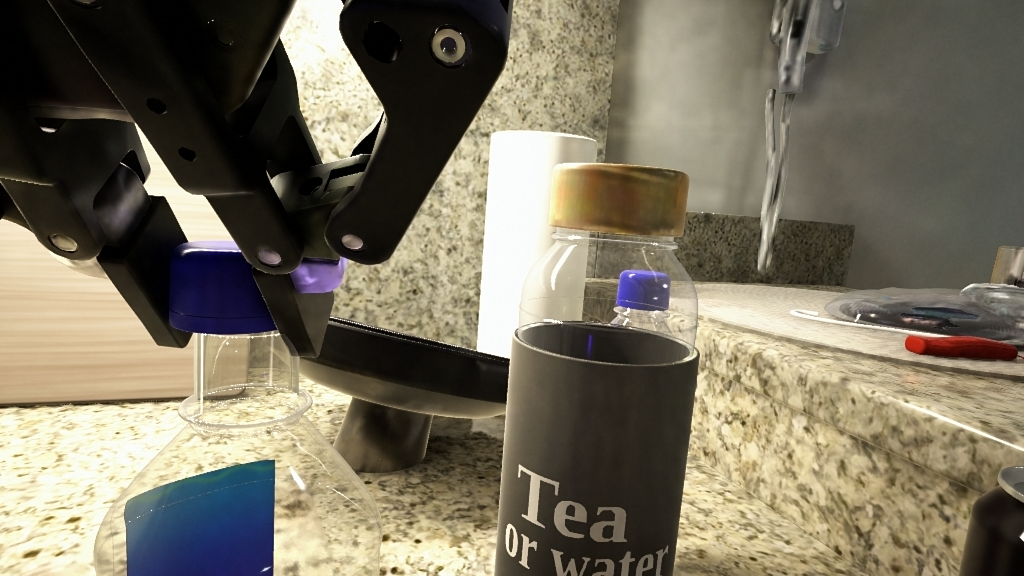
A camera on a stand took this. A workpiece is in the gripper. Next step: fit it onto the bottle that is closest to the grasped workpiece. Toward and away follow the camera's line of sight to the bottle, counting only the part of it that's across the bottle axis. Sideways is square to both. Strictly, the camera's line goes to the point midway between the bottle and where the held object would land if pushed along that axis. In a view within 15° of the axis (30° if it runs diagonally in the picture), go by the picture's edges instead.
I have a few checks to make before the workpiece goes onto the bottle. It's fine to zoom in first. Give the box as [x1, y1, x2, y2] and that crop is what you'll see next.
[130, 170, 370, 410]
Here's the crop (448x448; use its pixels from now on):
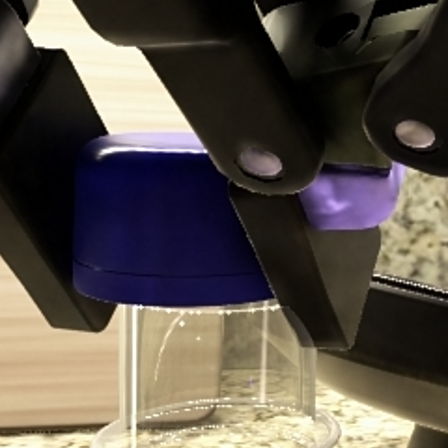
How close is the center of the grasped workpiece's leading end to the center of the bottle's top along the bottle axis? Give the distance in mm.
1.0 mm
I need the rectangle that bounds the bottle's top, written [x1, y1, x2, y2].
[117, 273, 318, 314]
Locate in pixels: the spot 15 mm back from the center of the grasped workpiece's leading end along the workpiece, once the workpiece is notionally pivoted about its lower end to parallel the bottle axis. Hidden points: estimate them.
(197, 175)
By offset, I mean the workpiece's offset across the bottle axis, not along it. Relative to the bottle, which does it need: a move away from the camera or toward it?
toward
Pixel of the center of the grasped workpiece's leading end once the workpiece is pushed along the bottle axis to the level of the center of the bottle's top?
(197, 289)
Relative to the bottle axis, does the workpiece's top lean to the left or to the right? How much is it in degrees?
0°
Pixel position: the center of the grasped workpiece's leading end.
(197, 282)
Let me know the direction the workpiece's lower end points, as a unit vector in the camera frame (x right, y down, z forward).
[-0.07, 0.99, 0.15]
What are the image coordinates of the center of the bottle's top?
(221, 292)
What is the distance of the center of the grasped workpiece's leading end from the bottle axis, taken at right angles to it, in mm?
3.8 mm
